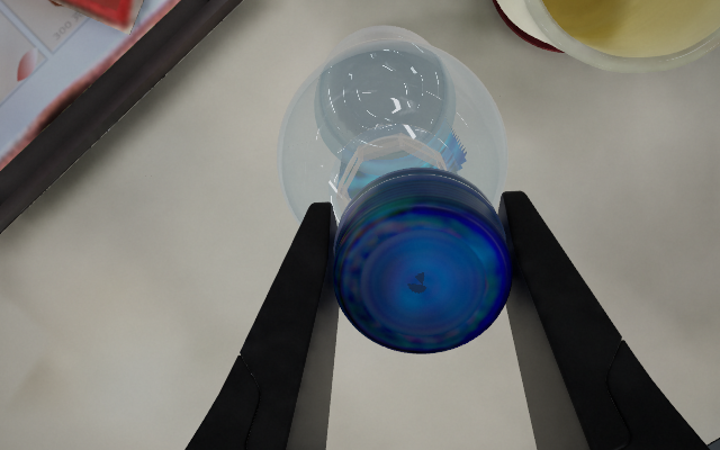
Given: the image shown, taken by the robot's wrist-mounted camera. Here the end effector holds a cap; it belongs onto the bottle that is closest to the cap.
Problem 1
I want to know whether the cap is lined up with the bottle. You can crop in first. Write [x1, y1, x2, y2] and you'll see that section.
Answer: [270, 110, 550, 390]
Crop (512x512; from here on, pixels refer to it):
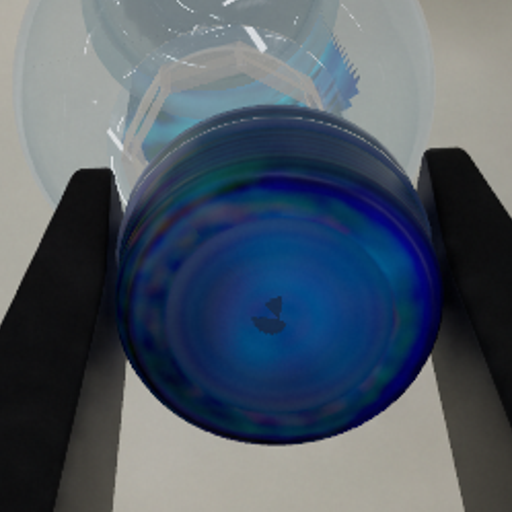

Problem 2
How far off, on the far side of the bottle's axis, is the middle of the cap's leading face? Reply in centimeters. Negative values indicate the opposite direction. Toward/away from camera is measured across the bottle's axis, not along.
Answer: 0.2

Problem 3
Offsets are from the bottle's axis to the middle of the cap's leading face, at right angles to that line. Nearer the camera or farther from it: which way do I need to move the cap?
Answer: Nearer the camera.

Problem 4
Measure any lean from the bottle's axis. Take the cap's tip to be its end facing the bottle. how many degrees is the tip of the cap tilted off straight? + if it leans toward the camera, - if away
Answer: +6°

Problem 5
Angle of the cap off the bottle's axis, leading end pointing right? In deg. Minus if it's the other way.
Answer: 2

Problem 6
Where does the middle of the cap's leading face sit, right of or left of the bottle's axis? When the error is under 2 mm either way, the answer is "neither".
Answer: Right

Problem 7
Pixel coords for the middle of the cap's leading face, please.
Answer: (270, 243)

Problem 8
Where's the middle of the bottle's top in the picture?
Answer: (231, 169)

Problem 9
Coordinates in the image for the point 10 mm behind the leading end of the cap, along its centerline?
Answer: (275, 289)

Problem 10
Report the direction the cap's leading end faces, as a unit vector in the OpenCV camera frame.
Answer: [0.04, -0.44, 0.90]

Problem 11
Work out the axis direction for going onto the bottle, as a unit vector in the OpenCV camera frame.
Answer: [0.02, -0.34, 0.94]

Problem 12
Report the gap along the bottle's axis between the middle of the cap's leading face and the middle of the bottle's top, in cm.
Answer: 2.1

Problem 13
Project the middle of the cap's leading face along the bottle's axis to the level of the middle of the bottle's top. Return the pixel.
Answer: (259, 182)
